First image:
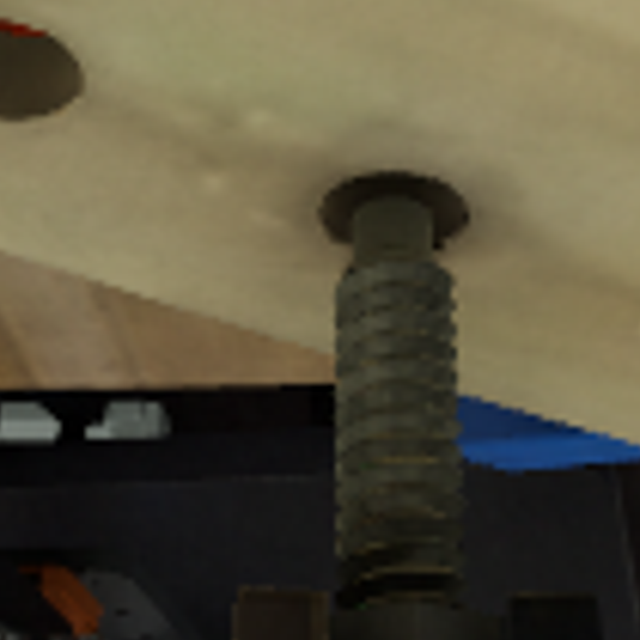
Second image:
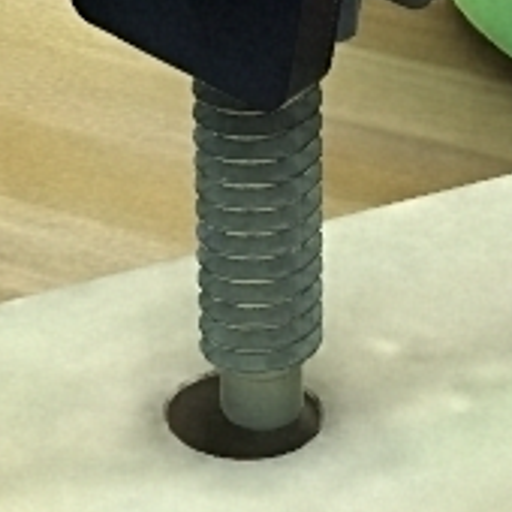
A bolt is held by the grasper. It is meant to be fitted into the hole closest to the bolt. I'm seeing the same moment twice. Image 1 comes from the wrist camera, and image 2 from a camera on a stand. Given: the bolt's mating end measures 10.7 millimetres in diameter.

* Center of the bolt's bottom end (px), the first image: (391, 214)
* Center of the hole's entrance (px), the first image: (392, 216)
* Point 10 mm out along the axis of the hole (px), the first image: (392, 307)
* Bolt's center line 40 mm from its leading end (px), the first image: (402, 625)
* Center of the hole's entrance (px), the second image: (243, 413)
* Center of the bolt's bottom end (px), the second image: (262, 409)
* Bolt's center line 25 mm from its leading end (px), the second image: (258, 174)
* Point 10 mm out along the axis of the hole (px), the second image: (245, 322)
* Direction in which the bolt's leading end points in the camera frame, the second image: [0.10, 0.84, 0.54]
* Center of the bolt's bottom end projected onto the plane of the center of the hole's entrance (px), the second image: (261, 419)
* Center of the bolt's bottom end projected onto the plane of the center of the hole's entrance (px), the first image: (391, 205)

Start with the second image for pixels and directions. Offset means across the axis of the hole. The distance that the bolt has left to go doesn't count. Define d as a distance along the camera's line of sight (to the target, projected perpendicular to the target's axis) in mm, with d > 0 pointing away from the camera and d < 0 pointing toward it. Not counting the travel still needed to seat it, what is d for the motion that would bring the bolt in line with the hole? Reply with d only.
0.9

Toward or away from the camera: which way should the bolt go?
Away from the camera

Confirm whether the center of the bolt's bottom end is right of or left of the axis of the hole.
Right

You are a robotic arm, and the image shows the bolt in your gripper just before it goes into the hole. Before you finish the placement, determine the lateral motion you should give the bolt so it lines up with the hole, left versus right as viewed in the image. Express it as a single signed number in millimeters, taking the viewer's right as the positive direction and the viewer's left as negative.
-1.7 mm

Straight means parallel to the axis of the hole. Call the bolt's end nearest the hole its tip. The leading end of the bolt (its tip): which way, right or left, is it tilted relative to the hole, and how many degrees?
Right, 2°

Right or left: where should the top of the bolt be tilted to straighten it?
right

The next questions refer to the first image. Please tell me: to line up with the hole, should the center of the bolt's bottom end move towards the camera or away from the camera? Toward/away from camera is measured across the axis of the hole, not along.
Away

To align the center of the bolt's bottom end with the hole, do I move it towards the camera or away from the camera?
Away
